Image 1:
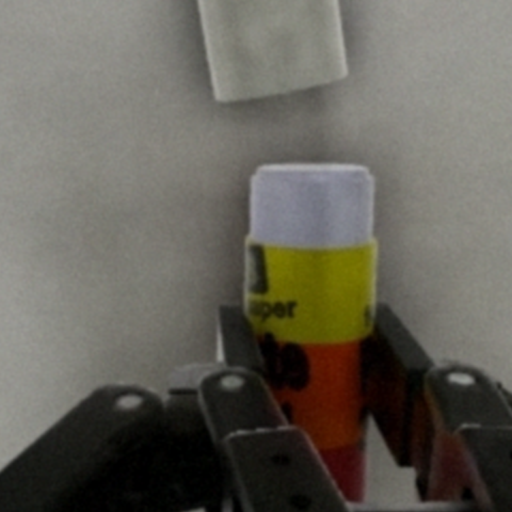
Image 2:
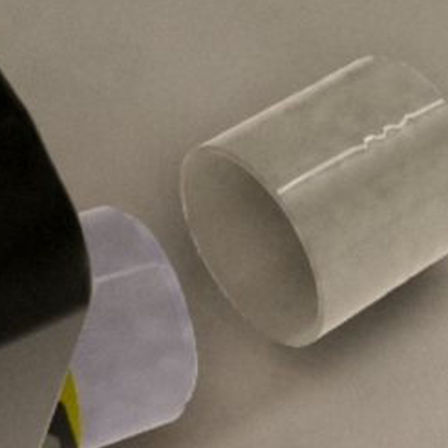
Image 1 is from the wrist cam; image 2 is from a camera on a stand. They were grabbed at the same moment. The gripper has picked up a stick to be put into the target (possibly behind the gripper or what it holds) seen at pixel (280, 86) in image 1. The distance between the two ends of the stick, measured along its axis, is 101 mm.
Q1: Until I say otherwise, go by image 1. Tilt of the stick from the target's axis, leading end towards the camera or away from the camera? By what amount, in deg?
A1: 7.5° away

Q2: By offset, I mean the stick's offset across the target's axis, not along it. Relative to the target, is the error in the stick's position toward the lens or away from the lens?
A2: Toward the lens
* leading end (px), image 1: (311, 167)
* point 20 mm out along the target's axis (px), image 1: (294, 174)
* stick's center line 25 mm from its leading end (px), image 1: (309, 276)
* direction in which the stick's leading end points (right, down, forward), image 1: [-0.01, -0.98, -0.18]
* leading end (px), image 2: (151, 309)
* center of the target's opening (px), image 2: (249, 248)
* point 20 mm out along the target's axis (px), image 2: (123, 323)
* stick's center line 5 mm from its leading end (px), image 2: (113, 321)
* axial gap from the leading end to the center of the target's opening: 18 mm
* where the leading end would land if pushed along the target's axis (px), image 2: (267, 239)
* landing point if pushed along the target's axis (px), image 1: (299, 84)
